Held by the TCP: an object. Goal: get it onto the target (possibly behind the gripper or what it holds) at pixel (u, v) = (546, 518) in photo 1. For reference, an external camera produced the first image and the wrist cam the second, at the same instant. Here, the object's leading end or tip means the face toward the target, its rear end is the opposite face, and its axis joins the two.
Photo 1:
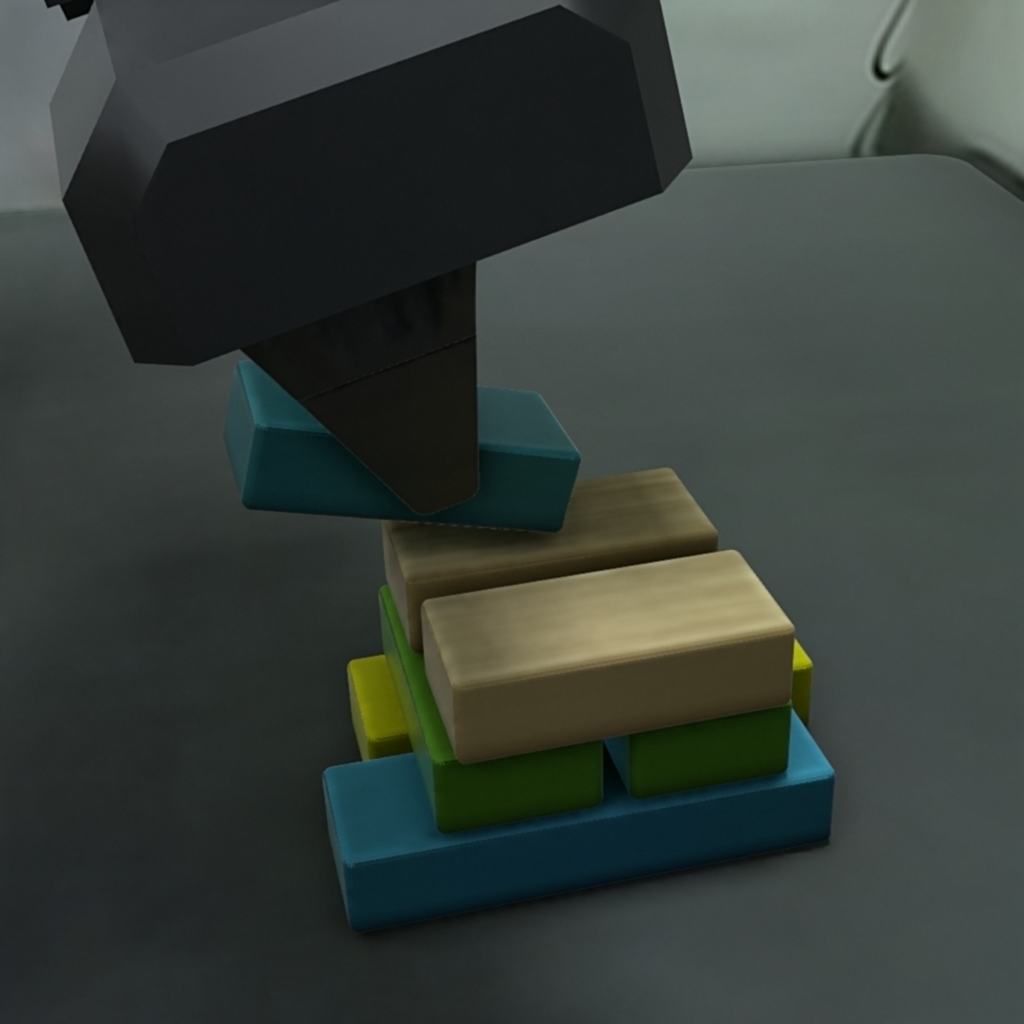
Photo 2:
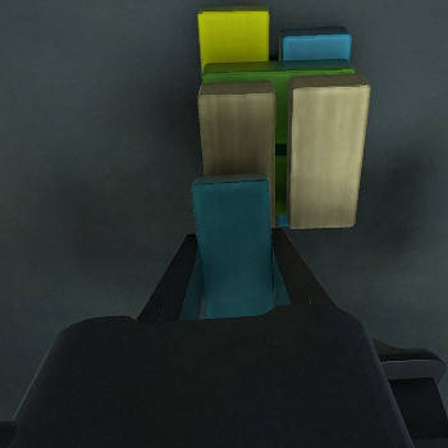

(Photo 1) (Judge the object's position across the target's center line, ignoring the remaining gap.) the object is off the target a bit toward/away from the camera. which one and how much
toward, 3 mm
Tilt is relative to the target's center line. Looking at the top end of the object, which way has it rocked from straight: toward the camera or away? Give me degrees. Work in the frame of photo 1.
Away from the camera, 2.4°
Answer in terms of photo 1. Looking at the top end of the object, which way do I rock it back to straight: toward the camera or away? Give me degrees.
Toward the camera, 2.4°
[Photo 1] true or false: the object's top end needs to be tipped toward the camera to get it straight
true
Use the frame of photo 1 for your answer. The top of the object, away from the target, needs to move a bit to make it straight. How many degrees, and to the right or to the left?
15.4° to the left
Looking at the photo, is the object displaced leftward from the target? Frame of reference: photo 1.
Yes
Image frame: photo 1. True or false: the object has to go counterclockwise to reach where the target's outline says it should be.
False.
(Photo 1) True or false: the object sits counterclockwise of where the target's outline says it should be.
True.
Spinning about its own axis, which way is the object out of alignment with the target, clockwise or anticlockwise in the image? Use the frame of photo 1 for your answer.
It's out anticlockwise.
